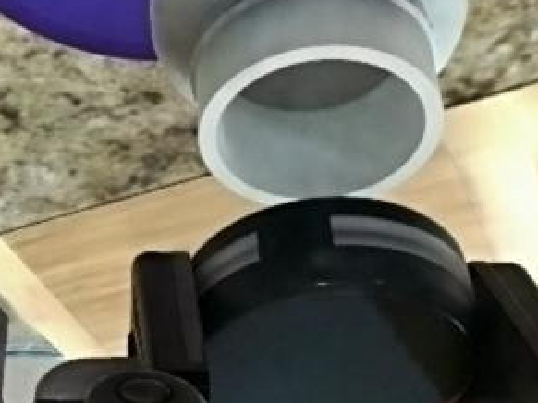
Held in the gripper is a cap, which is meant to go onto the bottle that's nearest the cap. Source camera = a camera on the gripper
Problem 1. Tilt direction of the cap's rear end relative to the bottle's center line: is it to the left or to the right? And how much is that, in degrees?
Right, 1°

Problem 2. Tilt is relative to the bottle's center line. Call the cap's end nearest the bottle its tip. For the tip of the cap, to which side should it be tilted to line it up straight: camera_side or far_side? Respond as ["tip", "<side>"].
["tip", "camera_side"]

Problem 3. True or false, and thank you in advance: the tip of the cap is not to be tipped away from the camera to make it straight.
True

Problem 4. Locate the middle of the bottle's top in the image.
(319, 133)

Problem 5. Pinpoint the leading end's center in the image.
(320, 289)

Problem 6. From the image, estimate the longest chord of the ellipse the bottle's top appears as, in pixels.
248 px

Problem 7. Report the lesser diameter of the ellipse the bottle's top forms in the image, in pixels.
161 px

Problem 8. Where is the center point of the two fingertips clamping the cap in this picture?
(319, 317)

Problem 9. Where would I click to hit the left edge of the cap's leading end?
(179, 305)

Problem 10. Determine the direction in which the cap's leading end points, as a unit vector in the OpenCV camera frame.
[0.01, -0.78, 0.63]

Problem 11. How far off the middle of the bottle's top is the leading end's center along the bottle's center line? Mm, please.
28 mm

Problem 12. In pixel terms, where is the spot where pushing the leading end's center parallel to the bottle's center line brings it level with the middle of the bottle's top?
(304, 133)
